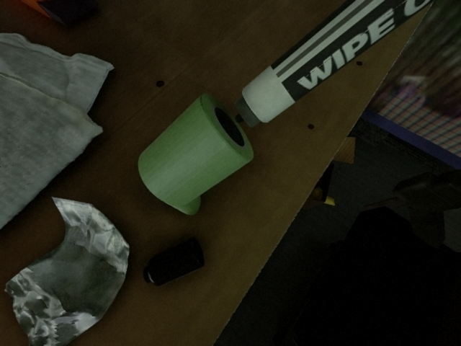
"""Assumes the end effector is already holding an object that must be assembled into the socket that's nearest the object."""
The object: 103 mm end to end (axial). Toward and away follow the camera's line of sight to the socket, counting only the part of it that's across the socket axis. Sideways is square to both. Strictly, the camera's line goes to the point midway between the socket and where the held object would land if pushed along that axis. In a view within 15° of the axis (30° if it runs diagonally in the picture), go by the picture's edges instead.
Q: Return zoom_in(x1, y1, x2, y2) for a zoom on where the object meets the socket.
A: zoom_in(190, 0, 430, 240)
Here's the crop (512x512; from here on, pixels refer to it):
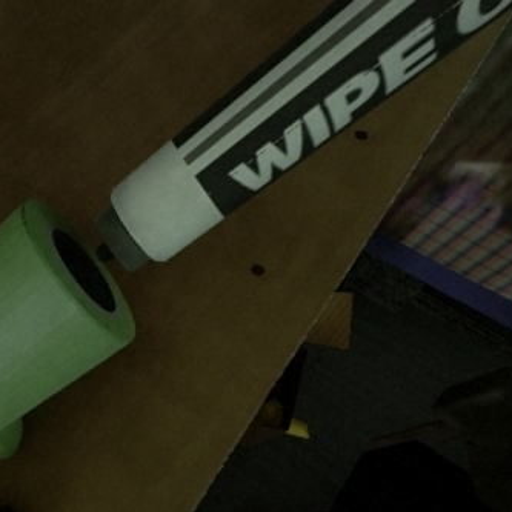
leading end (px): (98, 258)
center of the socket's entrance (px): (85, 270)
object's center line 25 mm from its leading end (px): (202, 175)
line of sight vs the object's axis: 77°
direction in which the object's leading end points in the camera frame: [-0.76, 0.50, 0.40]
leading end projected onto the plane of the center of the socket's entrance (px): (89, 265)
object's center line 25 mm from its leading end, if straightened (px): (201, 174)
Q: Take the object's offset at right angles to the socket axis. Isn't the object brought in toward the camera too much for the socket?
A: No
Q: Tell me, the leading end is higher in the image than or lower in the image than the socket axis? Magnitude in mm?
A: 0.2 mm higher
